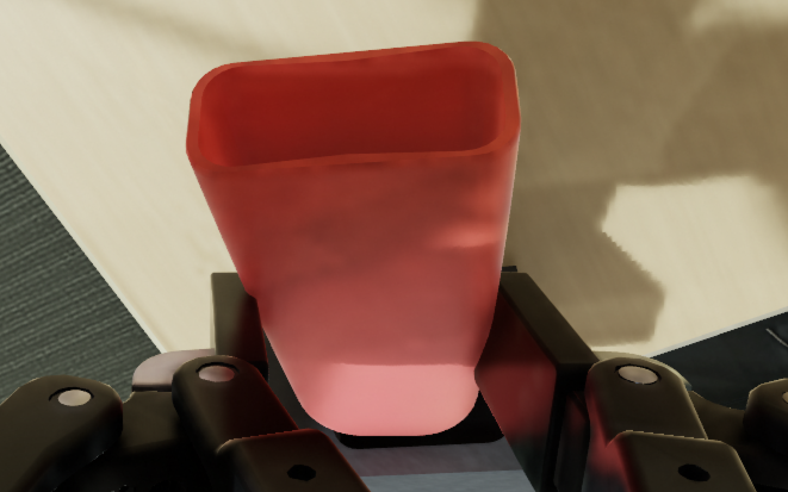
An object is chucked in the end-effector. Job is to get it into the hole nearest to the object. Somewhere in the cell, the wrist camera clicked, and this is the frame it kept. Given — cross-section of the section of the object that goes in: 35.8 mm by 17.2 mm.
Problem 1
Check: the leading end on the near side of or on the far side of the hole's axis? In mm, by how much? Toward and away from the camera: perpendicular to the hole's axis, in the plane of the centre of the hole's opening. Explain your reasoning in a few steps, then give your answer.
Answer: Leading end at (390, 406), hole at (418, 404)
Gap along the axis ≈ 1.2 mm
Pushed straight in, it lands at (390, 408)
Its miss has a component of 0.6 px to the near side
Scale that way ≈ 4.16 px/mm
Offset = 0.6 / 4.16 = 0.1 mm
Answer: near side, 0.1 mm
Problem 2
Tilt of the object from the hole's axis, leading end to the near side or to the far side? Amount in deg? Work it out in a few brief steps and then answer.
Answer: If it were straight, the object would be seen about 25° from end-on
It's seen about 22° from end-on
Its tail end leans 25 - 22 = 3° to the near side, so its leading end points to the far side
Answer: far side, 3°
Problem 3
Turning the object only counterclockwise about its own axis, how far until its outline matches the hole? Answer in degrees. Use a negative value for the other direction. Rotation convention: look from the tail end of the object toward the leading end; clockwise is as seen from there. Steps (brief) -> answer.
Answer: Across its leading end, its midline runs from (345, 406) to (435, 405)
Matched to the hole, that would run from (345, 408) to (435, 403)
So it's rolled about 2° clockwise
Answer: 2
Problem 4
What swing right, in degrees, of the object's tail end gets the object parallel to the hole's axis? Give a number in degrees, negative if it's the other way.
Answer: -1
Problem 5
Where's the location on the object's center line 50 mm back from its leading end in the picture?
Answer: (374, 301)
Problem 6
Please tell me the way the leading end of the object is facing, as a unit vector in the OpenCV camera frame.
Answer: [0.22, 0.50, 0.84]
